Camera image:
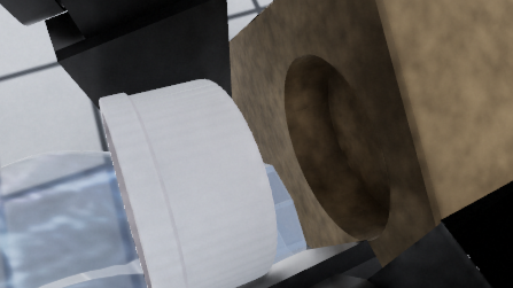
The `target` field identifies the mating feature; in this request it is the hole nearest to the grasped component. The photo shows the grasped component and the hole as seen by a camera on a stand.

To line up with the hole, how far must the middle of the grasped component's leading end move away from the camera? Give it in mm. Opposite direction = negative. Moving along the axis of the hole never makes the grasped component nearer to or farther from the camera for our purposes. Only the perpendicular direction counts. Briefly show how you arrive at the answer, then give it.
Leading end at (230, 173), hole at (326, 146)
Gap along the axis ≈ 17.2 mm
Pushed straight in, it lands at (328, 141)
Its miss has a component of 4.5 px towards the camera
Scale that way ≈ 2.52 px/mm
Offset = 4.5 / 2.52 = 1.8 mm
Answer: 1.8
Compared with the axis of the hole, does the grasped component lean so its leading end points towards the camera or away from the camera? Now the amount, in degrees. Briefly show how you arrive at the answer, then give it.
If it were straight, the grasped component would be seen about 81° from end-on
It's seen about 73° from end-on
Its back end leans 81 - 73 = 8° towards the camera, so its leading end points away from the camera
Answer: away, 8 deg
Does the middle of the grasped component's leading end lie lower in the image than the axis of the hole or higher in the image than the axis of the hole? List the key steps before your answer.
Leading end at (230, 173), hole at (326, 146)
Gap along the axis ≈ 17.2 mm
Pushed straight in, it lands at (328, 141)
Its miss has a component of 4.7 px up in the image
Scale that way ≈ 6.09 px/mm
Offset = 4.7 / 6.09 = 0.8 mm
Answer: higher
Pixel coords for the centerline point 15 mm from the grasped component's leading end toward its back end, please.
(136, 203)
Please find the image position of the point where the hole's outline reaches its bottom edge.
(361, 240)
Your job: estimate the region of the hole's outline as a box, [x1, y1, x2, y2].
[284, 54, 389, 240]
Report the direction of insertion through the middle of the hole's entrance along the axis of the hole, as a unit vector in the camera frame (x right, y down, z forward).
[0.94, -0.29, 0.16]
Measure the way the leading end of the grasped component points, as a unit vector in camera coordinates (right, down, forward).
[0.92, -0.25, 0.29]
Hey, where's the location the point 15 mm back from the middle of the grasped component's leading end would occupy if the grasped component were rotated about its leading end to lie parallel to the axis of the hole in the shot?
(137, 204)
